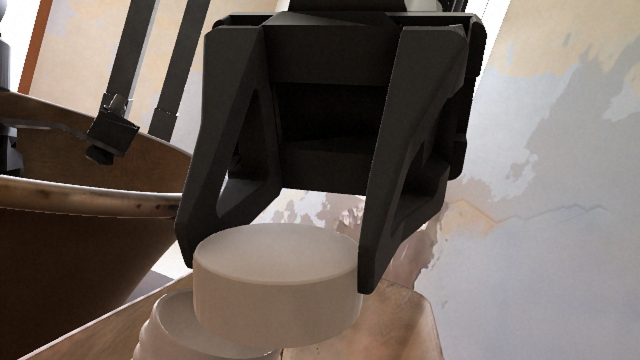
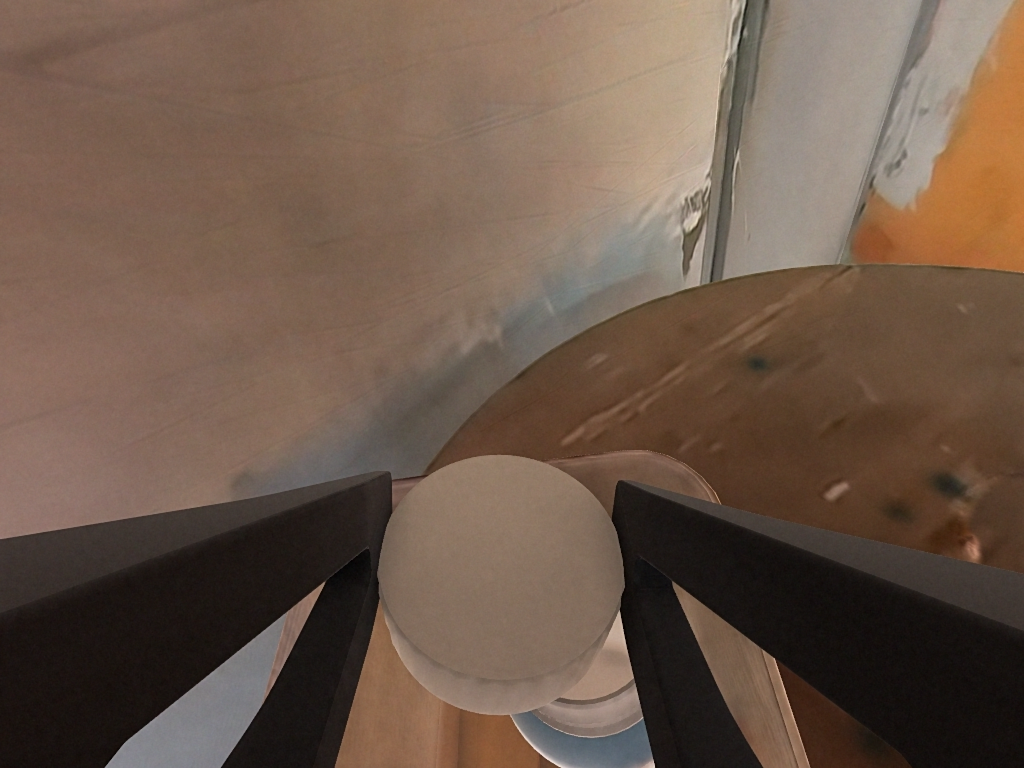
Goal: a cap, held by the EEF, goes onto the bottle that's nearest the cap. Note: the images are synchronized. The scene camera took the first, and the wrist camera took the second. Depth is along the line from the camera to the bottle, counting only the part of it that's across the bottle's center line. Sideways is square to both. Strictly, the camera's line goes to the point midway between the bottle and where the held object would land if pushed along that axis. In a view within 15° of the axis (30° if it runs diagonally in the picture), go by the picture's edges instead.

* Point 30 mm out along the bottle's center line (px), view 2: (554, 541)
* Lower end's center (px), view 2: (499, 586)
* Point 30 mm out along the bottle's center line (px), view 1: (257, 211)
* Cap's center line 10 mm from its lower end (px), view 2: (501, 557)
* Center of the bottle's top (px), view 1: (222, 318)
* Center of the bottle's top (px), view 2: (574, 604)
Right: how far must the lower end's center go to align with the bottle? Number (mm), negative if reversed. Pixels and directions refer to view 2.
11
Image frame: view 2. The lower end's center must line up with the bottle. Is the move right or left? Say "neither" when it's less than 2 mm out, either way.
Right
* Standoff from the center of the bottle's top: 11 mm
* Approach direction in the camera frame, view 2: [0.20, 0.66, 0.73]
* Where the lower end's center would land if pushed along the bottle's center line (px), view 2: (511, 605)
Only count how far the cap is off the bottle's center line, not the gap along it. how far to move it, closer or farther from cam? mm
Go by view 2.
closer, 6 mm
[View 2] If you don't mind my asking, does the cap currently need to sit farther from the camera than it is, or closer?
closer
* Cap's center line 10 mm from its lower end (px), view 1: (280, 261)
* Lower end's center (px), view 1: (279, 299)
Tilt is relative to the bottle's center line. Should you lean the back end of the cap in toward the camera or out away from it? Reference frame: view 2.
toward
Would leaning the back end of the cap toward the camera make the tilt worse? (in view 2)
No
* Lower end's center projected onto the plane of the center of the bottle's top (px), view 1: (265, 339)
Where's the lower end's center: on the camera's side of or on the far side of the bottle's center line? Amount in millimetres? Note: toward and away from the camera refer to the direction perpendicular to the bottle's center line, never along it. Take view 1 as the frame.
Camera's side, 4 mm
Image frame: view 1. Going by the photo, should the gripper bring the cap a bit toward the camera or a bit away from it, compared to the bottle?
A bit away from the camera, 4 mm.
